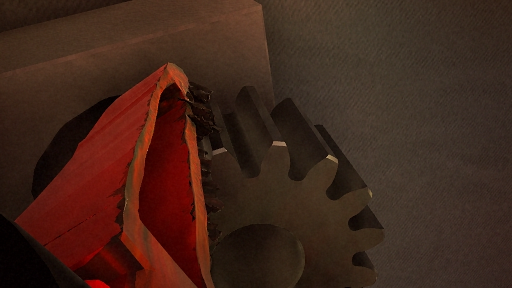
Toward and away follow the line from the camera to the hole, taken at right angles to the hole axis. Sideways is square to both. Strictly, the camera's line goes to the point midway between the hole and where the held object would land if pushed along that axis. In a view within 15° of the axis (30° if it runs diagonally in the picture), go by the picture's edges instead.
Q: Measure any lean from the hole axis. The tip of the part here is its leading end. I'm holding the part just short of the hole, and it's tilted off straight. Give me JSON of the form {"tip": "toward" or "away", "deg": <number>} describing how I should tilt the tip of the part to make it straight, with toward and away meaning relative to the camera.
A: {"tip": "toward", "deg": 6}
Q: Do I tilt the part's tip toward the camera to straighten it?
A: Yes.
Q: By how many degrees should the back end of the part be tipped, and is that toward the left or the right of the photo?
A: 11°, toward the right.
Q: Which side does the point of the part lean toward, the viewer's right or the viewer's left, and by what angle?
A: The viewer's right, 11°
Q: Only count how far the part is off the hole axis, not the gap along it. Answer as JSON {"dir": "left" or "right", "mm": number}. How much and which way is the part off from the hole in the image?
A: {"dir": "right", "mm": 15.1}
